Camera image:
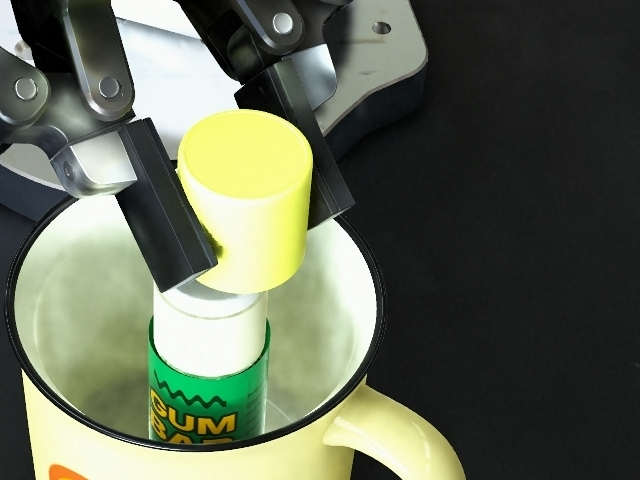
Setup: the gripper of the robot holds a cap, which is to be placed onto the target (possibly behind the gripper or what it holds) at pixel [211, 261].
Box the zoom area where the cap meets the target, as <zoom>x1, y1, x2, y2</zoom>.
<zoom>110, 130, 370, 390</zoom>
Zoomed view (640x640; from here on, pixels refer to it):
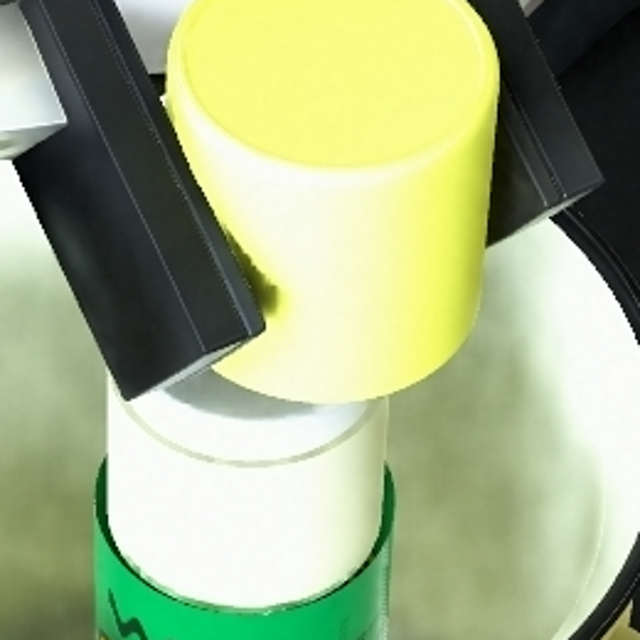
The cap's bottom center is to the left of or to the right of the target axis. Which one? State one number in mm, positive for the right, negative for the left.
6.5
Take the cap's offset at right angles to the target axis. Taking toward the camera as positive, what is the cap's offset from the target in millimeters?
-0.8 mm
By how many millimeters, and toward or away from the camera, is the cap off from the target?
0.8 mm away from the camera.
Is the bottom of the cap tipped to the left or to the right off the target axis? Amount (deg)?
left, 1 degree
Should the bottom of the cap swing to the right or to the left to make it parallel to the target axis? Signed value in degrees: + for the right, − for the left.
1
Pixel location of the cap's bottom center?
(320, 283)
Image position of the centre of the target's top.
(250, 324)
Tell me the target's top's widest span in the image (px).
262 px
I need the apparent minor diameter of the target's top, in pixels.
194 px
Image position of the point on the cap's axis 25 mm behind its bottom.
(331, 95)
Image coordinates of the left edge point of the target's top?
(117, 320)
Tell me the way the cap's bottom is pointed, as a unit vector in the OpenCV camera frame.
[-0.07, 0.68, 0.73]
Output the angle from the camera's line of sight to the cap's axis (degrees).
43 degrees
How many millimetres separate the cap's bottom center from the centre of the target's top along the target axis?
5.2 mm
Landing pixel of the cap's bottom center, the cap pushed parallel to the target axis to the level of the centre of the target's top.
(319, 320)
